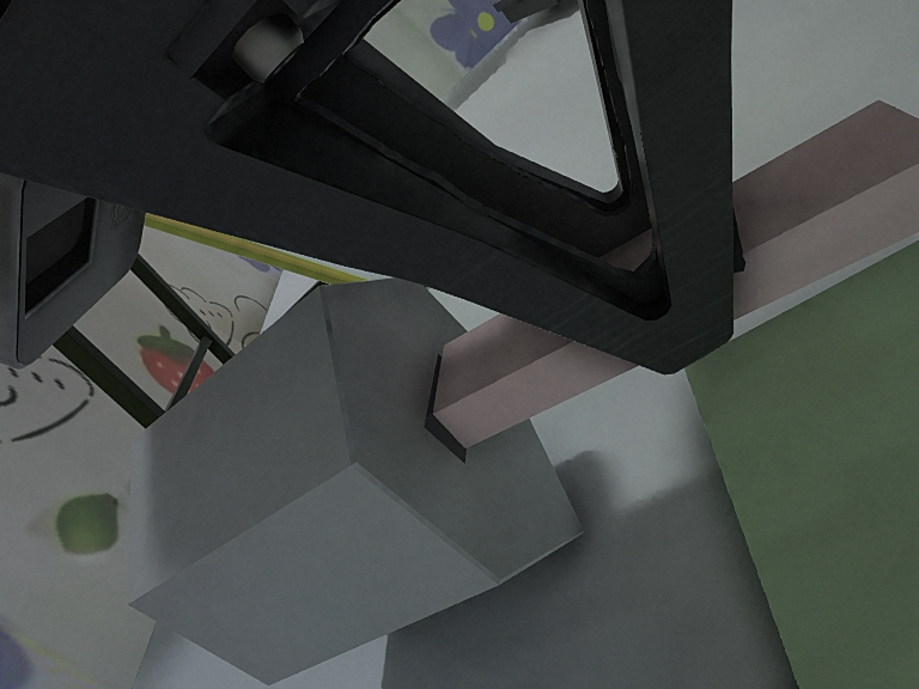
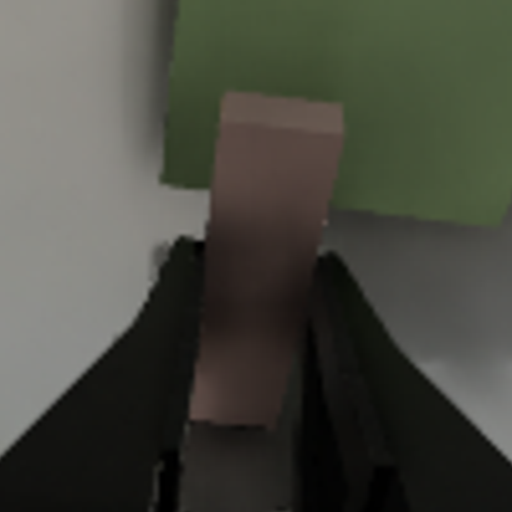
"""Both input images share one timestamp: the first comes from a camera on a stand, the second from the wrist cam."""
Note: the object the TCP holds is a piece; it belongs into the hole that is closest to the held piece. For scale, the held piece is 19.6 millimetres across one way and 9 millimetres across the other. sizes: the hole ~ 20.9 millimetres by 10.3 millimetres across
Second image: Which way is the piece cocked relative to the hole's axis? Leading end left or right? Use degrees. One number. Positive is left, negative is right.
-1

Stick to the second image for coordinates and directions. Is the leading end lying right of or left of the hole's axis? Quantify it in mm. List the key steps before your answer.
Leading end at (230, 407), hole at (228, 406)
Gap along the axis ≈ 2.3 mm
Pushed straight in, it lands at (229, 413)
Its miss has a component of 2.2 px right
Scale that way ≈ 4.6 px/mm
Offset = 2.2 / 4.6 = 0.5 mm
So: right, 0.5 mm

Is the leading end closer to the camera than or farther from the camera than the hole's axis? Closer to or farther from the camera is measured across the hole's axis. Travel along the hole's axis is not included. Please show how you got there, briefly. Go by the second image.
The second image: leading end at (230, 407), hole at (228, 406)
The first image: leading end at (453, 394), hole at (450, 405)
Let g be the gap along the axis, d the offset away from the second image's camera, and s the offset to the right in the second image
s ≈ 0.5 mm
In the second image it looks -0.2 mm out along the axis: 0.56 g + 0.83 d = -0.2
In the first image it looks 1.4 mm out along the axis: 0.88 g + 0.19 d - 0.44 s = 1.4
Solving: g = 2.2 mm, d = -1.7 mm
So: closer

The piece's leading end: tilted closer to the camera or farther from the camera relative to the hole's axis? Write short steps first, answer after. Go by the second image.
If it were straight, the piece would be seen about 34° from end-on
It's seen about 39° from end-on
Its tail end leans 39 - 34 = 5° farther from the camera, so its leading end points closer to the camera
So: closer
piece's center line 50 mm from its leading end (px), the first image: (730, 249)
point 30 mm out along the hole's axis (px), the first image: (592, 317)
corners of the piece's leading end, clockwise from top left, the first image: (443, 345), (471, 377), (464, 449), (432, 414)
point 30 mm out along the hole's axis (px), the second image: (246, 321)
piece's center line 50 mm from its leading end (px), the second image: (262, 233)
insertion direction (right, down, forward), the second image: [-0.12, 0.69, 0.72]
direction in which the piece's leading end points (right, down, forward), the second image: [-0.11, 0.75, 0.65]
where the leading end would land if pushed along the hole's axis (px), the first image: (444, 400)

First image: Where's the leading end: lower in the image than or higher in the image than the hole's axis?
higher

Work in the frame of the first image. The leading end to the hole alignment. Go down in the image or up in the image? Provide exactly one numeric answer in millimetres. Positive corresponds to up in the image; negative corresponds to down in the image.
-1.4

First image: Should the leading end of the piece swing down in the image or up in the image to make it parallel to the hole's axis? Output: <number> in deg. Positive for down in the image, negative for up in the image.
4

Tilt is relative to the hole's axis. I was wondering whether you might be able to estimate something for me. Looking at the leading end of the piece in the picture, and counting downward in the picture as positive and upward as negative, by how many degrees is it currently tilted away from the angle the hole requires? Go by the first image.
-4°
